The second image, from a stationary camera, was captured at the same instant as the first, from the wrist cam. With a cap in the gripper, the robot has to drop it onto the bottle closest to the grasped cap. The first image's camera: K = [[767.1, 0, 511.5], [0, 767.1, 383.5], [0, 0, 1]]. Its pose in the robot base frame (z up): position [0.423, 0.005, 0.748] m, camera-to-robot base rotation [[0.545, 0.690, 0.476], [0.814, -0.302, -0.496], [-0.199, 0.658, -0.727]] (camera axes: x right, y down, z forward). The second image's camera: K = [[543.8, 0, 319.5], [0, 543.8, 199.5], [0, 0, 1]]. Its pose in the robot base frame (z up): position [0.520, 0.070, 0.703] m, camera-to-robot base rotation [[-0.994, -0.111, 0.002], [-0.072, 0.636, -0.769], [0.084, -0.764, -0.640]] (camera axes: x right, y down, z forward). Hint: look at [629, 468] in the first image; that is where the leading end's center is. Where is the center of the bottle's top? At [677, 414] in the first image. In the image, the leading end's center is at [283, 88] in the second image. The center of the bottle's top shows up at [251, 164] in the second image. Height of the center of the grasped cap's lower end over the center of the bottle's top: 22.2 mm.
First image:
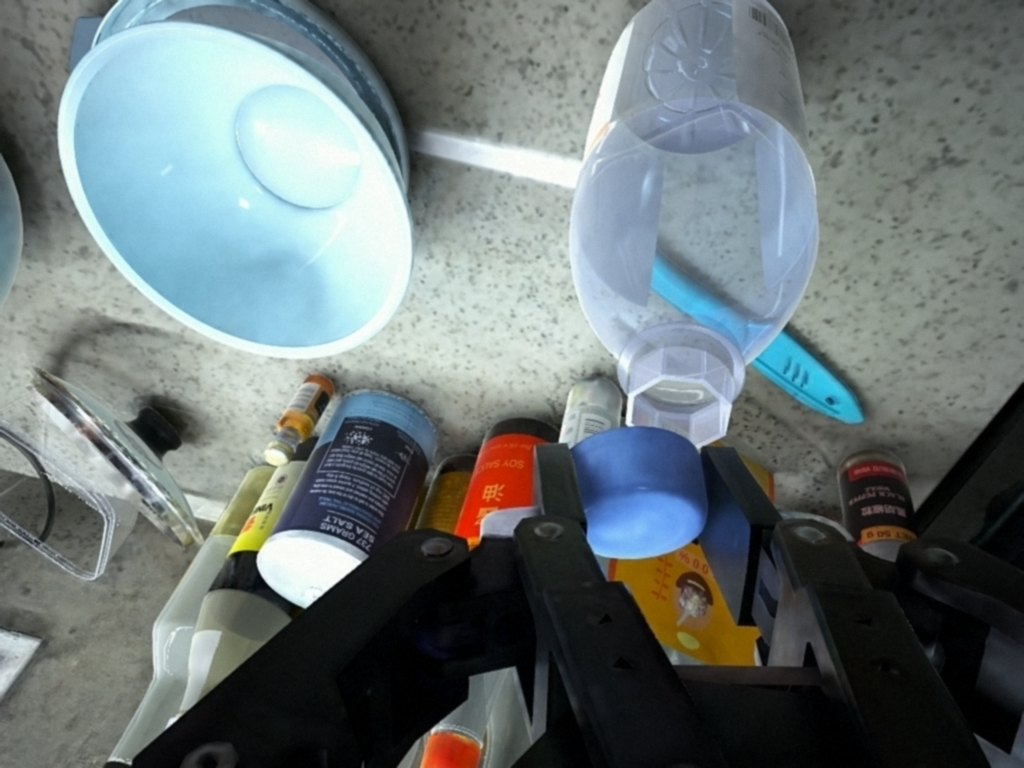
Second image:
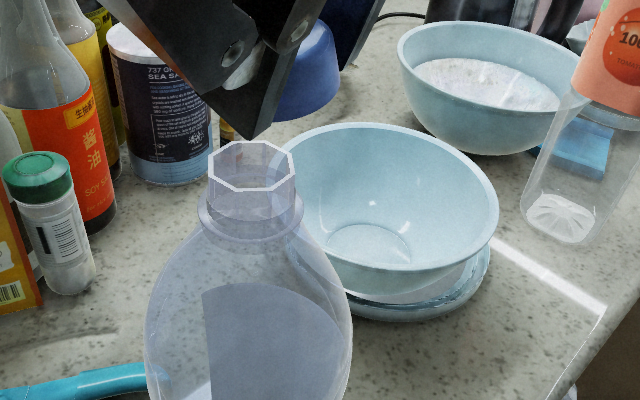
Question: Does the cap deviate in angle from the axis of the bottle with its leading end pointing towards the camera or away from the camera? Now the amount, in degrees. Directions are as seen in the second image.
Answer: 4° away
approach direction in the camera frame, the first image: [0.20, -0.66, 0.73]

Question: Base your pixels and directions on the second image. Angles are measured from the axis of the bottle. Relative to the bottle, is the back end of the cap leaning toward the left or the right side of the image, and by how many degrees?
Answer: Toward the left side, 13 degrees
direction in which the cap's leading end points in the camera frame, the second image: [0.13, 0.70, 0.70]
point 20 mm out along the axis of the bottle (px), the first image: [673, 474]
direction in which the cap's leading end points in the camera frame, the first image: [0.00, -0.75, 0.66]

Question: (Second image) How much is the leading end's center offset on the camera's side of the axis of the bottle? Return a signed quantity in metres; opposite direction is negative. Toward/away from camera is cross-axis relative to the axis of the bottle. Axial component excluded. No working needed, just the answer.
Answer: -0.006
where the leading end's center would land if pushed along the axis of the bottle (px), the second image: [280, 153]

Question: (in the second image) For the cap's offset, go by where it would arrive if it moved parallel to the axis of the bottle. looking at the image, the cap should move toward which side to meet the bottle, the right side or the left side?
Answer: the left side
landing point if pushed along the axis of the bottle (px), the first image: [637, 402]
